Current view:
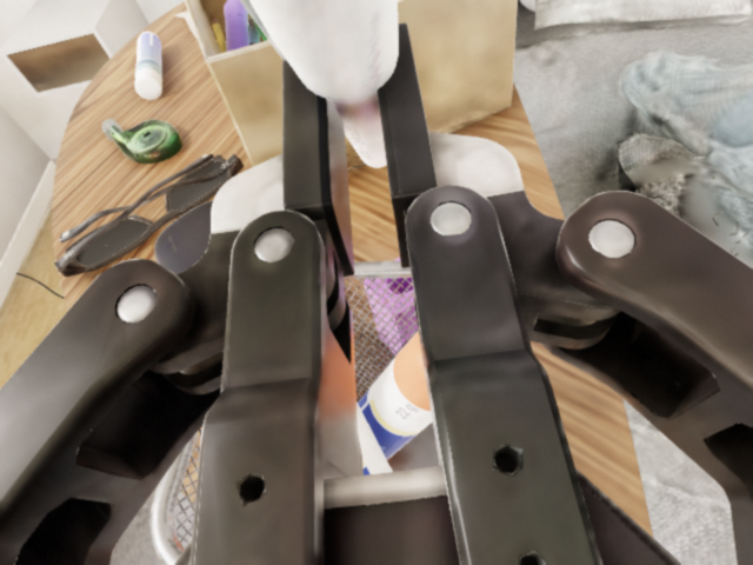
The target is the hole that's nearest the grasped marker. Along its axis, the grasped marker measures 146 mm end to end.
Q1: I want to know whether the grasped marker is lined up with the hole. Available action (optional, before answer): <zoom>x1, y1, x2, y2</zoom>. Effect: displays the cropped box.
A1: <zoom>270, 0, 620, 350</zoom>
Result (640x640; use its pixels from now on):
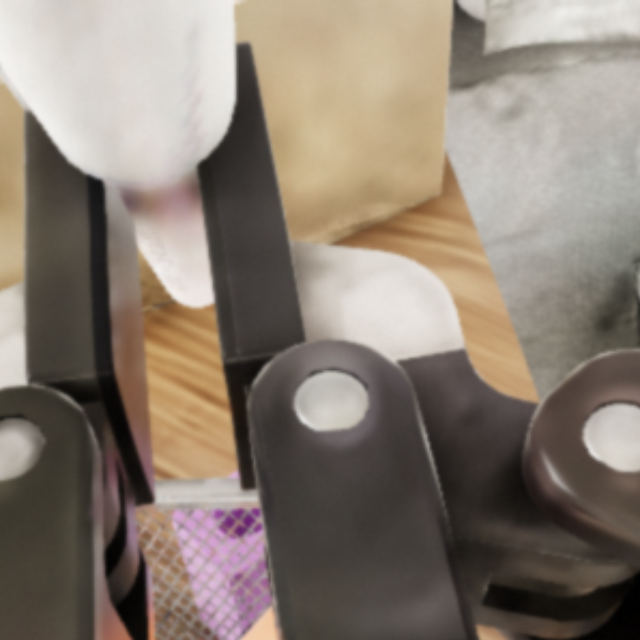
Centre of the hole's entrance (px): [241, 514]
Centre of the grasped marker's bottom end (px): [197, 271]
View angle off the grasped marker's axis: 9.3 degrees
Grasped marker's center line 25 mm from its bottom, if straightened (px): [174, 155]
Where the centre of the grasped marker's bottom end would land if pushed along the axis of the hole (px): [244, 507]
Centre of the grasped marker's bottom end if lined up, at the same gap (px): [194, 278]

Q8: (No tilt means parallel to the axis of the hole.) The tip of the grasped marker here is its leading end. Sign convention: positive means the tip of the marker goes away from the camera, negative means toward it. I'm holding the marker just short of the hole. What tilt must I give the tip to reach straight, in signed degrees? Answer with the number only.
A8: -42.8

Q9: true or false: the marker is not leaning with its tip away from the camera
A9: false

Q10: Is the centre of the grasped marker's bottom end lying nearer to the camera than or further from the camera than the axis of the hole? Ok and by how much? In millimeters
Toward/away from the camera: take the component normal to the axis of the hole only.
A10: 1.9 mm further

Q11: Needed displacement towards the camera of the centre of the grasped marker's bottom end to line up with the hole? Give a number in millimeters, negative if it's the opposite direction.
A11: +1.9
